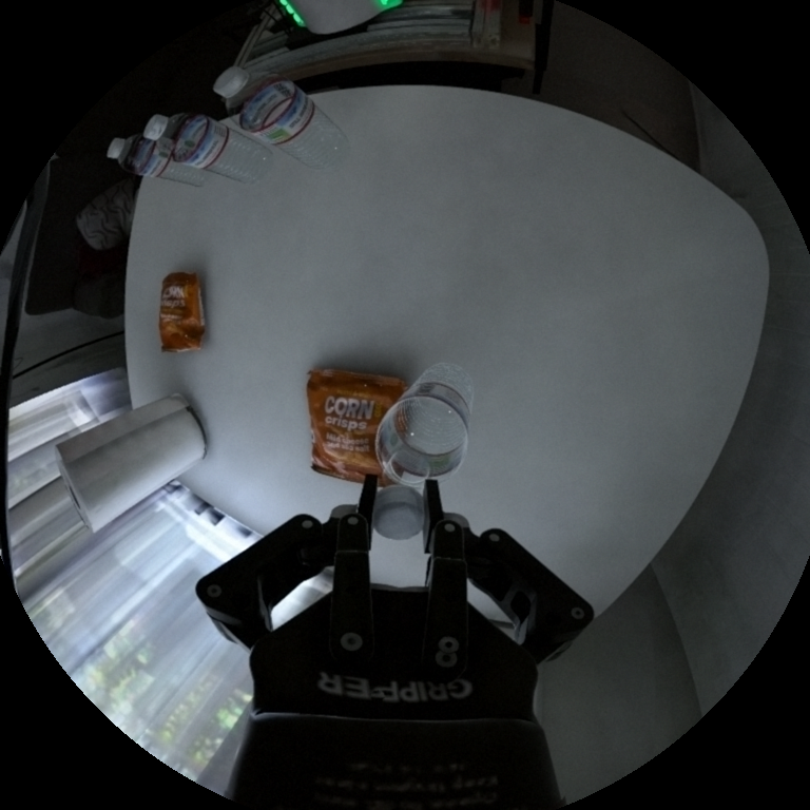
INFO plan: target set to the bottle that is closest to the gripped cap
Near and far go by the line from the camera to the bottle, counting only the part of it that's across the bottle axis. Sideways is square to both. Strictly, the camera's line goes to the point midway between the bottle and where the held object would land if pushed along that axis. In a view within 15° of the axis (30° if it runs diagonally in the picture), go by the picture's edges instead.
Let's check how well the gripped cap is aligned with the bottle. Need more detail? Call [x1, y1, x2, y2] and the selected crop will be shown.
[350, 420, 470, 540]
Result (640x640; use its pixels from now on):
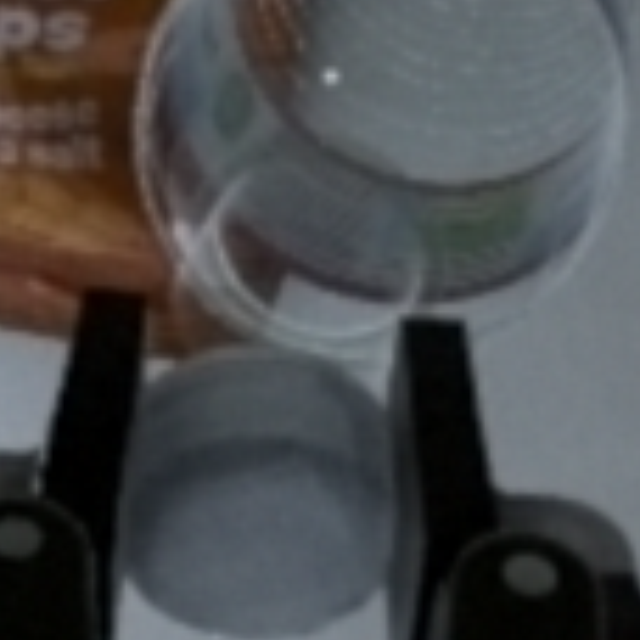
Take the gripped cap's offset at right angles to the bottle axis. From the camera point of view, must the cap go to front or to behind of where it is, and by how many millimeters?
To front, 10.2 mm
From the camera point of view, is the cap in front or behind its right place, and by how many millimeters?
Behind, 10.2 mm
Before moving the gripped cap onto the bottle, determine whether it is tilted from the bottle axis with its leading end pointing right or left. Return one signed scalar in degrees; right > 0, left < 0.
-15
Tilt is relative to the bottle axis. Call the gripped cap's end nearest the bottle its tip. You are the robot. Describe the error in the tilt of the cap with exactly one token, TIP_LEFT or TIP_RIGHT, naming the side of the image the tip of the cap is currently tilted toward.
TIP_LEFT
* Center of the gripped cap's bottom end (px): (256, 456)
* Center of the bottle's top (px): (314, 256)
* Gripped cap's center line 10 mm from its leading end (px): (257, 518)
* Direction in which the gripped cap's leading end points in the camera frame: [-0.02, -0.33, 0.94]
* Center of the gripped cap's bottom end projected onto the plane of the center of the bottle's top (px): (311, 336)
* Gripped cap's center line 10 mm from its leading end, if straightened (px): (229, 515)
